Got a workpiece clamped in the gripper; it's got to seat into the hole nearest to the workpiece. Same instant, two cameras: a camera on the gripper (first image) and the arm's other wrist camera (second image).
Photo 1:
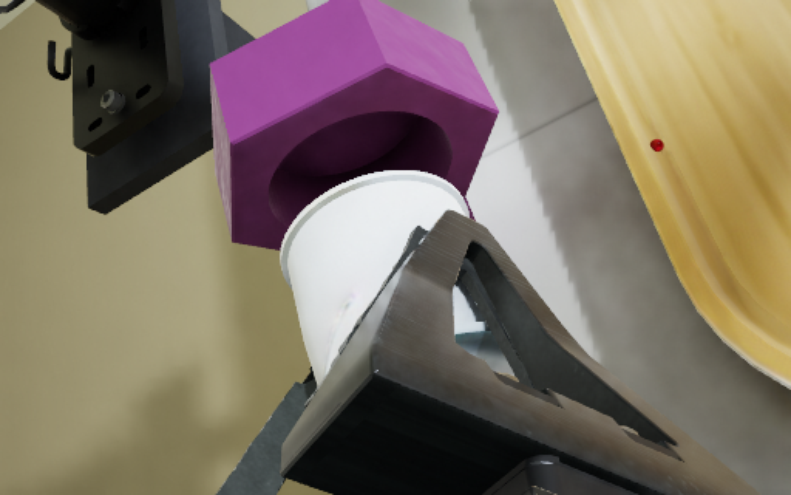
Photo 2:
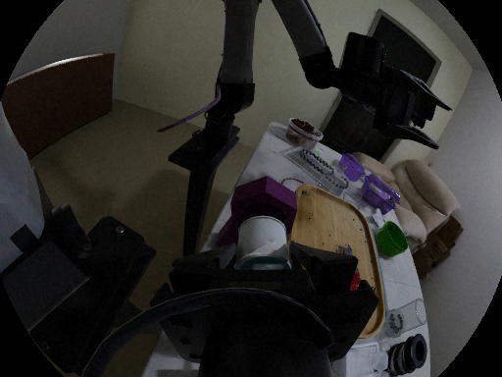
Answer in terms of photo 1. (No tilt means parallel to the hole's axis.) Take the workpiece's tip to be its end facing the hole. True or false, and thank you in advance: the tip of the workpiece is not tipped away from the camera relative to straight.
False
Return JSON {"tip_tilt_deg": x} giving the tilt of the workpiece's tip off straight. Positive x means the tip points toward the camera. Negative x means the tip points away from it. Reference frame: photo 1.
{"tip_tilt_deg": -8}
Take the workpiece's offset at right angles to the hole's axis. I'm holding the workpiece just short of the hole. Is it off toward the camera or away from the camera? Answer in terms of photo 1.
It's off toward the camera.
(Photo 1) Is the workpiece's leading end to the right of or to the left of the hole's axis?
Left
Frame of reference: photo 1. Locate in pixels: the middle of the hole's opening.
[362, 180]
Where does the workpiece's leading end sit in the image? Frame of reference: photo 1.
[376, 242]
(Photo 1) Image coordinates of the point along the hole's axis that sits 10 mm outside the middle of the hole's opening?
[373, 209]
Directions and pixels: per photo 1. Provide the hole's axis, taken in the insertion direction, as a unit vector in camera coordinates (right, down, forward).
[-0.31, -0.81, 0.50]
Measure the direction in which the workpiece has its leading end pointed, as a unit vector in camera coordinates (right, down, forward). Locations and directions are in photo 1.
[-0.29, -0.73, 0.61]
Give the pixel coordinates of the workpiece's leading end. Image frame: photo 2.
[262, 233]
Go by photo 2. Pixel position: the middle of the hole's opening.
[262, 219]
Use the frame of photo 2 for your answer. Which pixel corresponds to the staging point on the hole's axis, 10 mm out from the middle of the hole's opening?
[261, 226]
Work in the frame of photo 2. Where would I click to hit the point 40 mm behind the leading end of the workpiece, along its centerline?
[262, 266]
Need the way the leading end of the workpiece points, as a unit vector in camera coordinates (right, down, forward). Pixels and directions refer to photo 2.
[0.04, -0.55, 0.83]
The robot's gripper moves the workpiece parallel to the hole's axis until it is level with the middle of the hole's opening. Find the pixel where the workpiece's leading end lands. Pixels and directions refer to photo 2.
[264, 216]
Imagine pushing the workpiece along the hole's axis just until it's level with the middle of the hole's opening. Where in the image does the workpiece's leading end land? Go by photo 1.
[350, 173]
